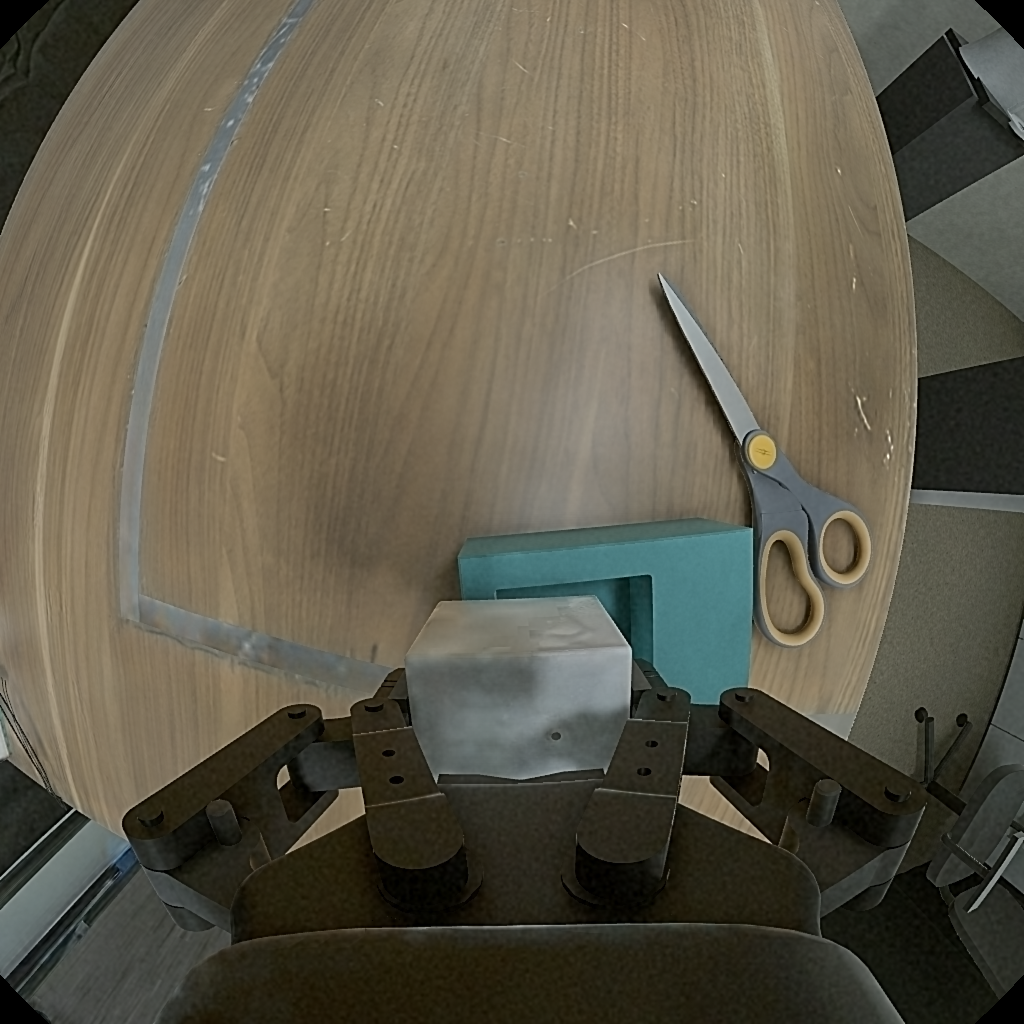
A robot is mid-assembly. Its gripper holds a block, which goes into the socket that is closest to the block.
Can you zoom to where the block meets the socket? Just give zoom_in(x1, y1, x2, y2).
zoom_in(230, 484, 770, 1024)
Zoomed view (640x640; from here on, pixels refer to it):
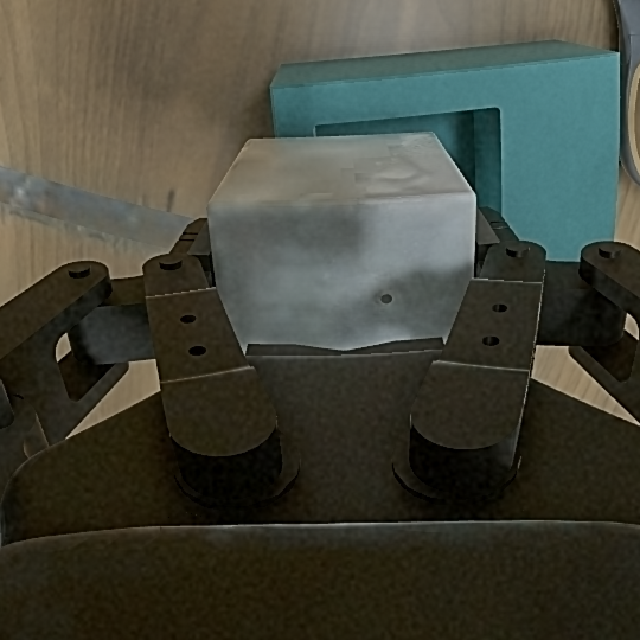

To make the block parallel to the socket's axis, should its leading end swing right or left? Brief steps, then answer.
Leading end at (344, 221)
50 mm back along its center line: (345, 310)
If it were straight, that would be at (355, 310)
The difference has a component of 8.8 px left
At about 4.66 px/mm, that's 8.8 / 4.66 = 1.9 mm
Its rear end leans asin(1.9 / 50) = 2° that way, so its leading end points right
So: Left

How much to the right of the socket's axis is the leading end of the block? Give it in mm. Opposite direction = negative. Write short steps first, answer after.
Leading end at (344, 221), socket at (413, 205)
Gap along the axis ≈ 7.4 mm
Pushed straight in, it lands at (342, 212)
Its miss has a component of 69.9 px left
Scale that way ≈ 3.24 px/mm
Offset = 69.9 / 3.24 = 21.6 mm
So: -21.6

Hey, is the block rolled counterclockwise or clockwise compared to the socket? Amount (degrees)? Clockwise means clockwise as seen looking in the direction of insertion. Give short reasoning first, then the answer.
Across its leading end, its midline runs from (253, 223) to (434, 216)
Matched to the socket, that would run from (254, 226) to (434, 213)
So it's rolled about 2° clockwise
So: Clockwise, 2 degrees

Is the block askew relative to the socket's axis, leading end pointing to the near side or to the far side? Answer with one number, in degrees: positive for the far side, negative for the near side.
1

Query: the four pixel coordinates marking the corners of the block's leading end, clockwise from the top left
(246, 137), (434, 130), (433, 293), (261, 300)

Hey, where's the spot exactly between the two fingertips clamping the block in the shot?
(344, 235)

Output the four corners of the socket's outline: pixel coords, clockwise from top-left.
(312, 125), (500, 106), (501, 272), (329, 293)

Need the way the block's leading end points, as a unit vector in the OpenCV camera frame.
[0.01, -0.07, 1.00]

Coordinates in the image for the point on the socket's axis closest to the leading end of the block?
(417, 214)

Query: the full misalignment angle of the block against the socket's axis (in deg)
2 degrees
